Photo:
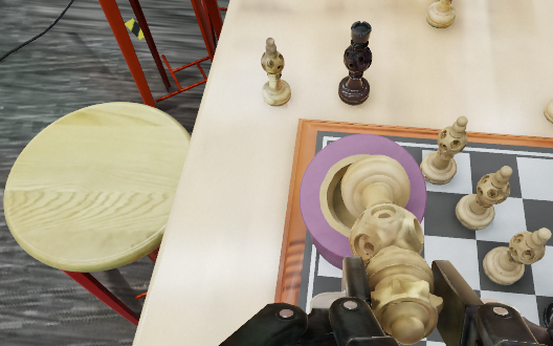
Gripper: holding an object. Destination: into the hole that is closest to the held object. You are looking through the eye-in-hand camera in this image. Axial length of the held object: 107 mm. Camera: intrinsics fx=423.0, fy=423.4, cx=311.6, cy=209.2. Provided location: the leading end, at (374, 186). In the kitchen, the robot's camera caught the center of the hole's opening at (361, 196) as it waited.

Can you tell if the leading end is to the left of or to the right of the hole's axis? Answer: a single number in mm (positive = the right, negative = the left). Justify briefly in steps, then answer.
Leading end at (374, 186), hole at (361, 196)
Gap along the axis ≈ 20.5 mm
Pushed straight in, it lands at (376, 190)
Its miss has a component of 14.9 px to the right
Scale that way ≈ 1.71 px/mm
Offset = 14.9 / 1.71 = 8.7 mm
Final answer: 8.7
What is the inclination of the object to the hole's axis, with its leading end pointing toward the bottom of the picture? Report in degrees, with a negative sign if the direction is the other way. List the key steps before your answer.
Leading end at (374, 186)
50 mm back along its center line: (389, 236)
If it were straight, that would be at (370, 173)
The difference has a component of 62.0 px toward the bottom of the picture
At about 2.32 px/mm, that's 62.0 / 2.32 = 26.7 mm
Its rear end leans asin(26.7 / 50) = 32° that way, so its leading end points toward the top of the picture
Final answer: -32
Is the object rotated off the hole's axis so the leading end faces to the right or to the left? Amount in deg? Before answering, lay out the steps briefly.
Leading end at (374, 186)
50 mm back along its center line: (389, 236)
If it were straight, that would be at (370, 173)
The difference has a component of 18.5 px to the right
At about 2.35 px/mm, that's 18.5 / 2.35 = 7.9 mm
Its rear end leans asin(7.9 / 50) = 9° that way, so its leading end points to the left
Final answer: Left, 9°
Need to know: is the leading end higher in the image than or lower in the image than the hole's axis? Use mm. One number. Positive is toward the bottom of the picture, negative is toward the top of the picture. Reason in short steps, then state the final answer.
Leading end at (374, 186), hole at (361, 196)
Gap along the axis ≈ 20.5 mm
Pushed straight in, it lands at (376, 190)
Its miss has a component of 6.2 px toward the top of the picture
Scale that way ≈ 1.69 px/mm
Offset = 6.2 / 1.69 = 3.7 mm
Final answer: -3.7
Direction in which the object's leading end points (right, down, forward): [0.00, -0.49, 0.87]
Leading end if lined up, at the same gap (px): (358, 193)
